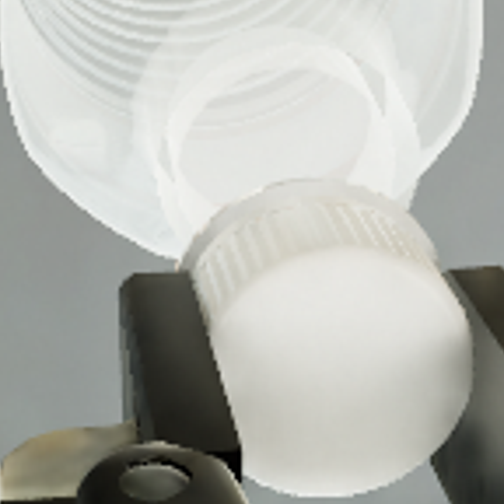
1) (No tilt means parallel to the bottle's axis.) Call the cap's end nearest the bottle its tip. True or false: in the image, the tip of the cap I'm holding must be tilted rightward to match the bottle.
True
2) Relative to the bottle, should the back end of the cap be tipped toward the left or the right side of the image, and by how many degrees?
Toward the left side, 3.7 degrees
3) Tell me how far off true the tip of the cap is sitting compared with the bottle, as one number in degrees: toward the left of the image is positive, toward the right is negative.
3.7°
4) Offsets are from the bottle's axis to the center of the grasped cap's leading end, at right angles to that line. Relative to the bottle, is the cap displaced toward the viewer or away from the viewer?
Away from the viewer
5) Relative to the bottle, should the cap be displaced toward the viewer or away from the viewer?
Toward the viewer
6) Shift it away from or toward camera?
Toward
